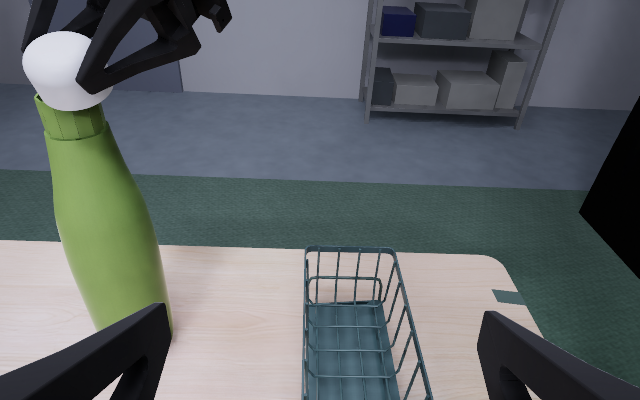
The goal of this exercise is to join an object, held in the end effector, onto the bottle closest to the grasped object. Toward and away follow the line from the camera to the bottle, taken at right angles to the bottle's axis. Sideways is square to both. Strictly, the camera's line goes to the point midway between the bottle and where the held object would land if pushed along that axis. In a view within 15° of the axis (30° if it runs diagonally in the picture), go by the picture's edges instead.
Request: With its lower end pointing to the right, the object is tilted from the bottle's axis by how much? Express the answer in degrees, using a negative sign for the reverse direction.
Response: 10
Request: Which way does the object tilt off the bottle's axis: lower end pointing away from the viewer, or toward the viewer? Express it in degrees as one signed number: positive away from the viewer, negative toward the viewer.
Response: 20
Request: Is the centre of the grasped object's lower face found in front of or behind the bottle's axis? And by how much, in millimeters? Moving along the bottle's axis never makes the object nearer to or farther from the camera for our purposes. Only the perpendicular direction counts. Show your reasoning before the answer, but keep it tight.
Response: Lower end at (77, 86), bottle at (66, 93)
Gap along the axis ≈ 8.4 mm
Pushed straight on, it lands at (81, 99)
Its miss has a component of 7.8 px toward the viewer
Scale that way ≈ 0.51 px/mm
Offset = 7.8 / 0.51 = 15.3 mm
Answer: in front, 15.3 mm
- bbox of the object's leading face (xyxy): [40, 64, 113, 111]
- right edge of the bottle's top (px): (97, 89)
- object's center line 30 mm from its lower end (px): (56, 46)
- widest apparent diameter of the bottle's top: 63 px
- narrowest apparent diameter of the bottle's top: 18 px
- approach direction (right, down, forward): [-0.05, 0.83, 0.56]
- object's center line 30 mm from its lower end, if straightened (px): (63, 37)
